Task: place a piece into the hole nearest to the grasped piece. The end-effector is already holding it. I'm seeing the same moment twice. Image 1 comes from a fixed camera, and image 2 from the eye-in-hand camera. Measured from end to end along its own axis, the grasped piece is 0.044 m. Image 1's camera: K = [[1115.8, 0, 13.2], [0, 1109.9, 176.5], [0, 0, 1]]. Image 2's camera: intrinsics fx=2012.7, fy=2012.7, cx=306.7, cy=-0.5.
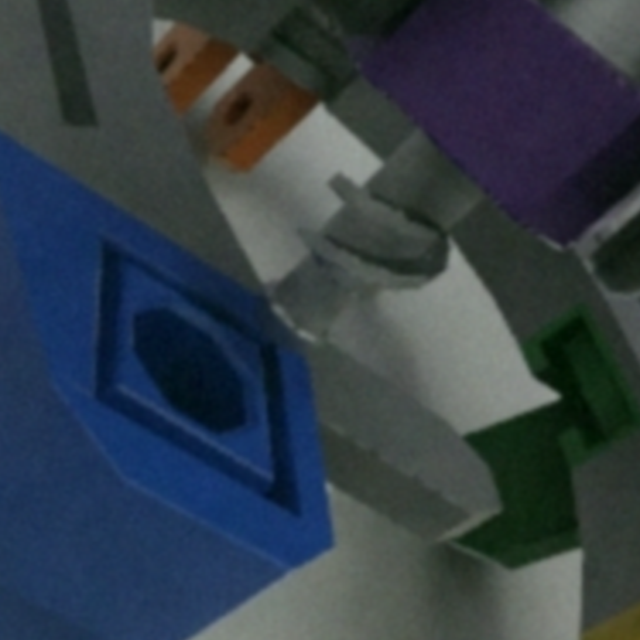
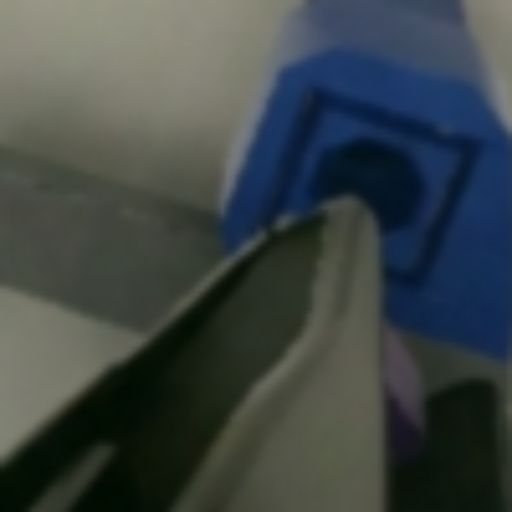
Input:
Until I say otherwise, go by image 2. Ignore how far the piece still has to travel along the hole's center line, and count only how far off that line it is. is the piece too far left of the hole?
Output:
yes

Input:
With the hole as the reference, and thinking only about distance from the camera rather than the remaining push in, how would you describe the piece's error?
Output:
Further from the camera than the target

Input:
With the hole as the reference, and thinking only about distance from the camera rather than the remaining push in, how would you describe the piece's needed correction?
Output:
Closer to the camera

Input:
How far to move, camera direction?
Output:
3 mm toward the camera.

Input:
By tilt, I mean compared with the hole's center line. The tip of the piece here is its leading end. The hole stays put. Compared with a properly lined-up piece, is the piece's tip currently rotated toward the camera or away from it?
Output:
The tip is rotated 4.4° toward the camera.

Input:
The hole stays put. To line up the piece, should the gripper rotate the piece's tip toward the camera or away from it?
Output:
Rotate the tip 4.4° away from the camera.
